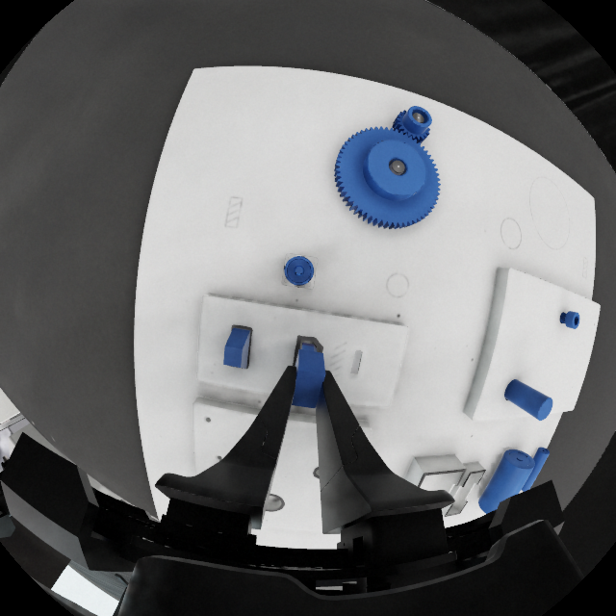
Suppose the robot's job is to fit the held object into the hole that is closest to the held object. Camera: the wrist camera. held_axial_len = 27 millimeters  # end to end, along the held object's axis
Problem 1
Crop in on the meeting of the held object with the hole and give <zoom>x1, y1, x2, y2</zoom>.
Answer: <zoom>260, 300, 360, 400</zoom>
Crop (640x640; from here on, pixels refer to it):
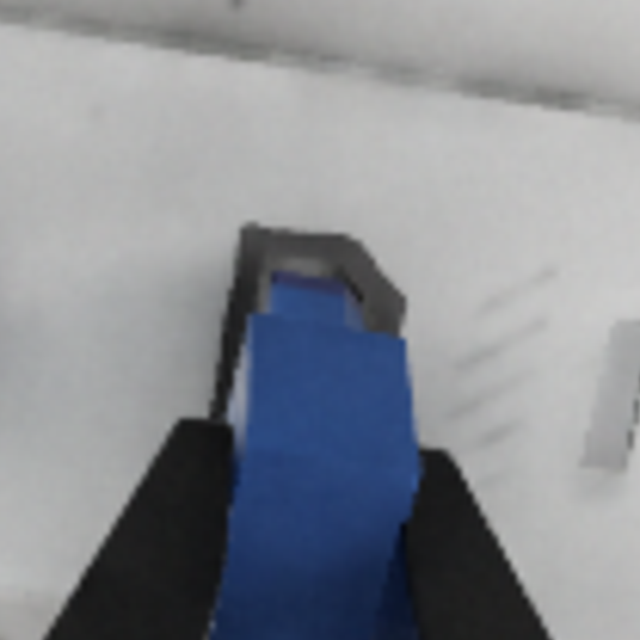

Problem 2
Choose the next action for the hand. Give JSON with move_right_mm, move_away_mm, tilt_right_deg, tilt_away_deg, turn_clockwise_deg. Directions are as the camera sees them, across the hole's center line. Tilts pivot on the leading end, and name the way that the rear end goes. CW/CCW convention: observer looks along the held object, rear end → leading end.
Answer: {"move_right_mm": 0.5, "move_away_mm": 1.6, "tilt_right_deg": 2, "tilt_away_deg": -17, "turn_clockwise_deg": 0}
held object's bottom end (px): (299, 362)
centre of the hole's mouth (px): (306, 366)
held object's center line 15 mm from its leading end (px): (300, 473)
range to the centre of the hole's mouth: 14.5 cm
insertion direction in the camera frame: [-0.03, -0.12, 0.99]
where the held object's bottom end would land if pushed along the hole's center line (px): (298, 349)
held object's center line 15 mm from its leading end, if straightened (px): (303, 422)
